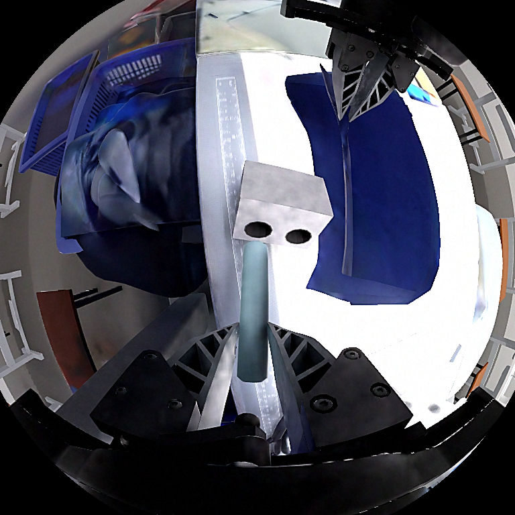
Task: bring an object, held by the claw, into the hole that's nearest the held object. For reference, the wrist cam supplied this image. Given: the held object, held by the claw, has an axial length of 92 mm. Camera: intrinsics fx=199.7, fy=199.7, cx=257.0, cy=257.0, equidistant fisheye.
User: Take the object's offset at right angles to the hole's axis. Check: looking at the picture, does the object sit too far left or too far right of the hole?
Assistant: Too far left

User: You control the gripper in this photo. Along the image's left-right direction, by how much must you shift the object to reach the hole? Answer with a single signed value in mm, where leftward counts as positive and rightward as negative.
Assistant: -1.5 mm
